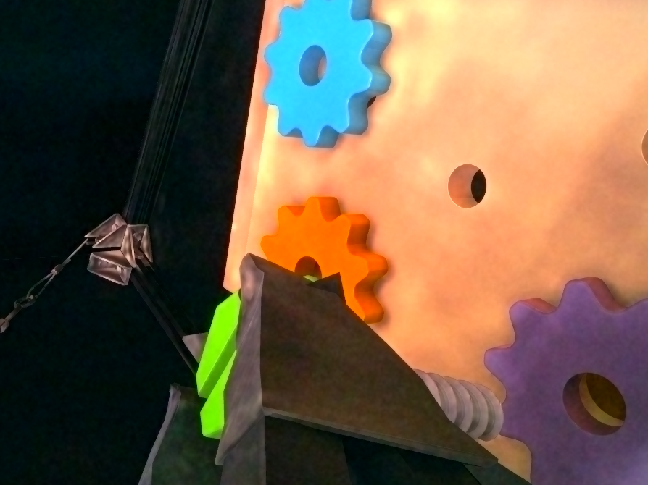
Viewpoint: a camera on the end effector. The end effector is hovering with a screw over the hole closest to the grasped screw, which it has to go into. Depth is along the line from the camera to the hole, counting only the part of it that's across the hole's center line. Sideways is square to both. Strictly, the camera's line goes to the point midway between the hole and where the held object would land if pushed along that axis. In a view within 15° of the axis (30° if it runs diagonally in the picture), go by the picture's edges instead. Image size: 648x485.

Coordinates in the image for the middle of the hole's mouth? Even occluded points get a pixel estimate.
(592, 403)
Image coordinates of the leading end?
(486, 413)
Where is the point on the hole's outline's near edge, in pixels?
(619, 392)
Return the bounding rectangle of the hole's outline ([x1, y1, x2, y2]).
[563, 373, 625, 435]
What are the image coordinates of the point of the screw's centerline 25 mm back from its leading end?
(389, 392)
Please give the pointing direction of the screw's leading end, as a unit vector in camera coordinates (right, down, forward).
[0.88, 0.29, 0.38]
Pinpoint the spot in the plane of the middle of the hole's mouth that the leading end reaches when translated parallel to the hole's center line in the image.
(543, 390)
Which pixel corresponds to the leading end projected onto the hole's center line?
(538, 430)
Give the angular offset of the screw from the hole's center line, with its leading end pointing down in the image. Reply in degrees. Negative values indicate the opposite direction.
+24
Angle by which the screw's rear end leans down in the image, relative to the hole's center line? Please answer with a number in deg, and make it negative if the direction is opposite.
-24
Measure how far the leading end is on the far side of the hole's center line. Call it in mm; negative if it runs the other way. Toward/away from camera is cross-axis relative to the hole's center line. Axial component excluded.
+8.9
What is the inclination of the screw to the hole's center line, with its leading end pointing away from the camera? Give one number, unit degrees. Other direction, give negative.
-4
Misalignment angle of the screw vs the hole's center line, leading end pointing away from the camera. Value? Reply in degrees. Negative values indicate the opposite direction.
-4
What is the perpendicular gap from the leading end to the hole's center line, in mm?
11.1
